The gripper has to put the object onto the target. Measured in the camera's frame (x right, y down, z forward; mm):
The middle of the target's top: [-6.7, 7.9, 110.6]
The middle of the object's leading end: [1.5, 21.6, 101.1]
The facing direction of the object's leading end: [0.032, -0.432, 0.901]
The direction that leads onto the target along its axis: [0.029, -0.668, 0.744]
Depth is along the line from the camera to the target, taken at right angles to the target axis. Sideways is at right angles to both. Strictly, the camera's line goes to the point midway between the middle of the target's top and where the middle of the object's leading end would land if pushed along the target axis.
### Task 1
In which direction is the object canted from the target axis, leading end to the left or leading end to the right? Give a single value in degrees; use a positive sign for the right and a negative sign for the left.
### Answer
1.1
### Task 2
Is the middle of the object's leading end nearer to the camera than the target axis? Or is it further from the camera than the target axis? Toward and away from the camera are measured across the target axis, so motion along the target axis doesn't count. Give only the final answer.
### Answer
Further
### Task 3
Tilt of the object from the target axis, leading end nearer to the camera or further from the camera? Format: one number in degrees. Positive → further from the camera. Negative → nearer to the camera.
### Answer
16.2
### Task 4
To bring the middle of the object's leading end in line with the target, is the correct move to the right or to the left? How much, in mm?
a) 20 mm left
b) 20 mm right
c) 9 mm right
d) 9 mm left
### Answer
d
